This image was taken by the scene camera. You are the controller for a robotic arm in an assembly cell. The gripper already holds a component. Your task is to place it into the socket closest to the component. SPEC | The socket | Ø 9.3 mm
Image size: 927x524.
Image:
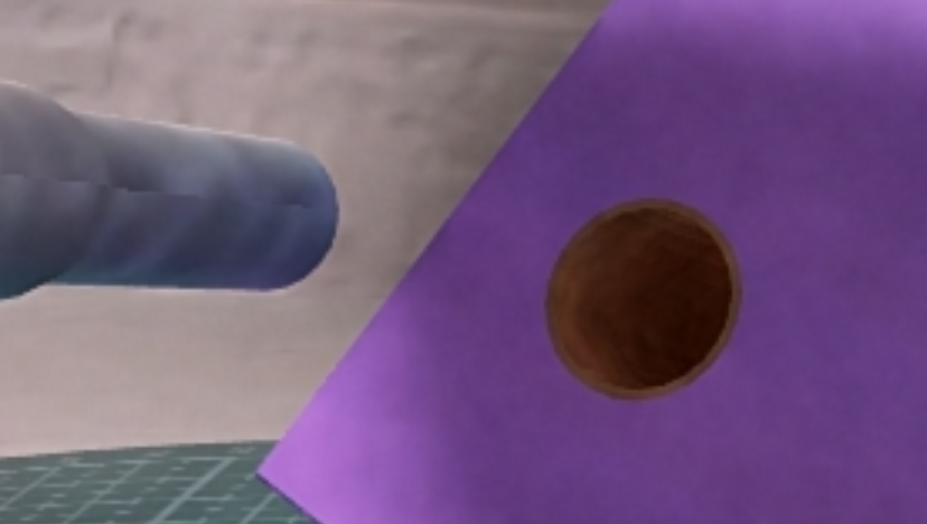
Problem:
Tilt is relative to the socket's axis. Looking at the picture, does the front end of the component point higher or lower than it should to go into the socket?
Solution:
higher

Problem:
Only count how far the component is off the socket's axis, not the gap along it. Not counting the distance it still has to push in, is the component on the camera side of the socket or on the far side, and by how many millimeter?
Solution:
On the far side, 3.9 mm.

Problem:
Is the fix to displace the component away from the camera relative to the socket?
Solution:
No

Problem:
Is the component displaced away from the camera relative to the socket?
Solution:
Yes

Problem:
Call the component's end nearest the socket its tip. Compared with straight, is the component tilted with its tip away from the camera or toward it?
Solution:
It's tilted with its tip away from the camera.

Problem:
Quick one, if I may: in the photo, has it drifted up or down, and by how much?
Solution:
Down, 1.4 mm

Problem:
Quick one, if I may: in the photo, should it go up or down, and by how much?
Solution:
Up, 1.4 mm

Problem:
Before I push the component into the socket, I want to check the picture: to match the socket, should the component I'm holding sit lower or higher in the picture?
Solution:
higher
